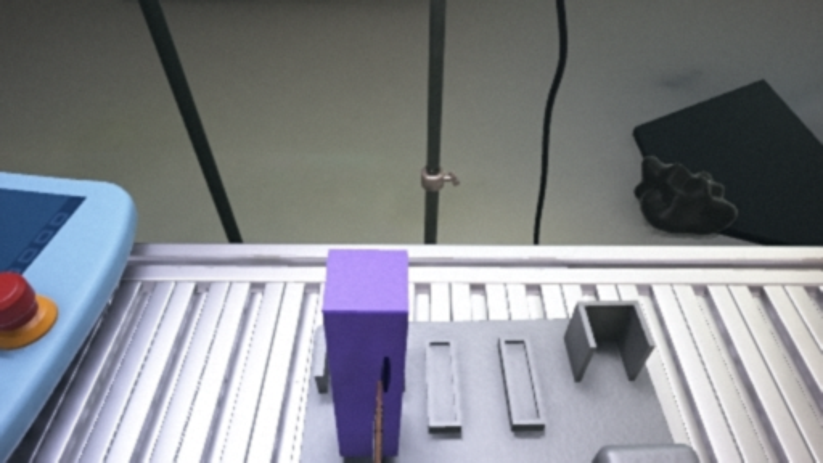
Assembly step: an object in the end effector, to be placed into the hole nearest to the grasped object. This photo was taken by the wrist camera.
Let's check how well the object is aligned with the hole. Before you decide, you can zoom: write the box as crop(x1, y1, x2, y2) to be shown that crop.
crop(310, 293, 480, 463)
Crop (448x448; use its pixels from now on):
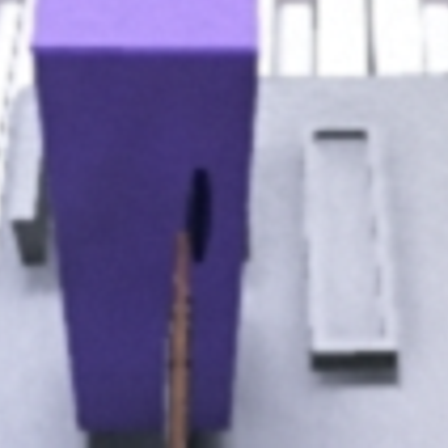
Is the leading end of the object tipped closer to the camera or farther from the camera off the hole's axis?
farther
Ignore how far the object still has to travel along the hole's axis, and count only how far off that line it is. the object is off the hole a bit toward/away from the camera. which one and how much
toward, 3 mm
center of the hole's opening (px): (198, 218)
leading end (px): (181, 309)
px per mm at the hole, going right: 6.1
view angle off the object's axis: 44°
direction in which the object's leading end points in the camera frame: [-0.04, -0.43, 0.90]
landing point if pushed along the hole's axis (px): (183, 209)
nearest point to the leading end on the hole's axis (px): (197, 317)
